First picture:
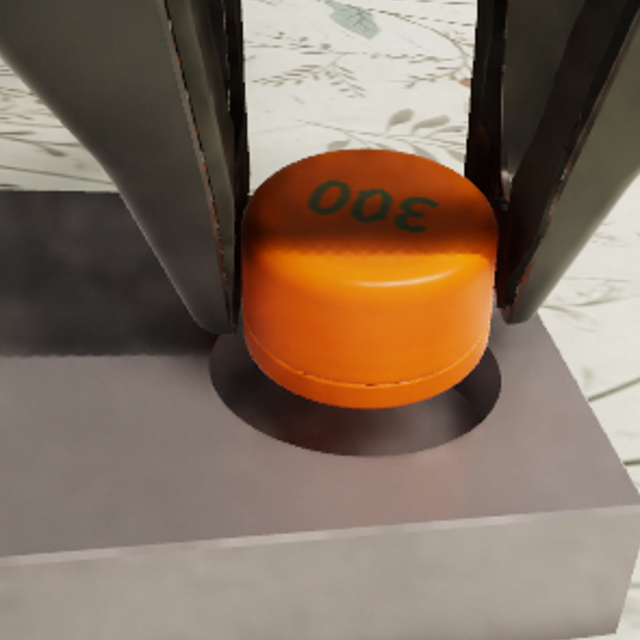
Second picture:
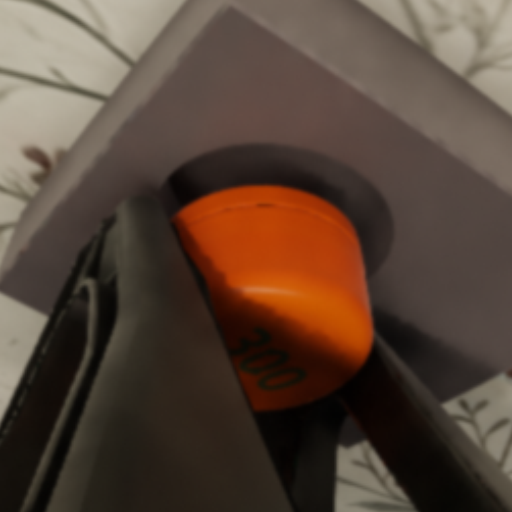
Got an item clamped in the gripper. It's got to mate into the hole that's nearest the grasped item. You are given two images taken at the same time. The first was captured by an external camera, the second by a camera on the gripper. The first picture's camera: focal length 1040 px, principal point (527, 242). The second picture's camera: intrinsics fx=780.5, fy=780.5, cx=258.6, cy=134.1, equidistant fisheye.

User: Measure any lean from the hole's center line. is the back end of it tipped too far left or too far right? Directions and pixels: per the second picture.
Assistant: right
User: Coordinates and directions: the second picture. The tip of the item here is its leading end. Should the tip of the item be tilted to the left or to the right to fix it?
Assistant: The tip should be tilted to the right.
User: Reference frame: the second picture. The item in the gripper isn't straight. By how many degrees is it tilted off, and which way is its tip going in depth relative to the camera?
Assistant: 5°, tip away from the camera
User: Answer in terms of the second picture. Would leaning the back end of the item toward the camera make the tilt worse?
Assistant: Yes
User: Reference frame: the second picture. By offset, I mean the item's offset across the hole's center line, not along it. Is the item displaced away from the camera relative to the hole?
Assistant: Yes
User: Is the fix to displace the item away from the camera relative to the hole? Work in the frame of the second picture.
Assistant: No
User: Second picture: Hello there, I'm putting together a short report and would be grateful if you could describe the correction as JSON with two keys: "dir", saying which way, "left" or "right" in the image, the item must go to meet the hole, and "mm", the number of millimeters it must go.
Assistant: {"dir": "right", "mm": 1.7}
